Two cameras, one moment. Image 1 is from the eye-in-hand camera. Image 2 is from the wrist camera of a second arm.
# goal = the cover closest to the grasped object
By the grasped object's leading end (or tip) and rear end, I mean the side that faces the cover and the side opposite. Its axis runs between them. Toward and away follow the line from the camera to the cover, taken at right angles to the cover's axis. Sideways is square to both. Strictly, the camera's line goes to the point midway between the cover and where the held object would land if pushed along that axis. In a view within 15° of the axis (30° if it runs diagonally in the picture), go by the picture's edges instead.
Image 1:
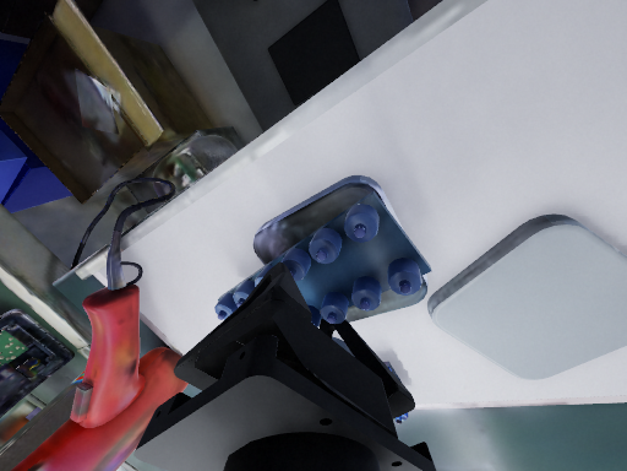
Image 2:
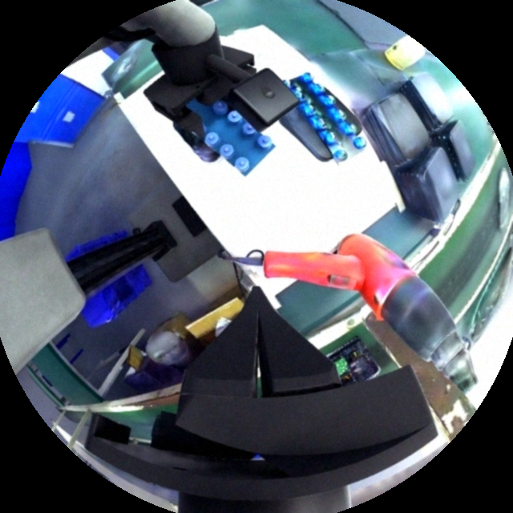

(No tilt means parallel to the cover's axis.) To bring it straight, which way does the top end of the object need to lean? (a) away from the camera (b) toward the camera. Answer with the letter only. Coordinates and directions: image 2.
a
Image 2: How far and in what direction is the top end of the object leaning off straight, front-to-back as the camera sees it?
2° toward the camera
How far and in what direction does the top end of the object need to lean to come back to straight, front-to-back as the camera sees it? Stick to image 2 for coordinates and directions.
2° away from the camera
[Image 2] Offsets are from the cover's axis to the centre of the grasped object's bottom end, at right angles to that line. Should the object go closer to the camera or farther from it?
Farther
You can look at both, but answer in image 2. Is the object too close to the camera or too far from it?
Too close
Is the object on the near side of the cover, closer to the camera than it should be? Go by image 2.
Yes
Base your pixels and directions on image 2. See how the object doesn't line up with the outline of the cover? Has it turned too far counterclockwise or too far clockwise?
counterclockwise
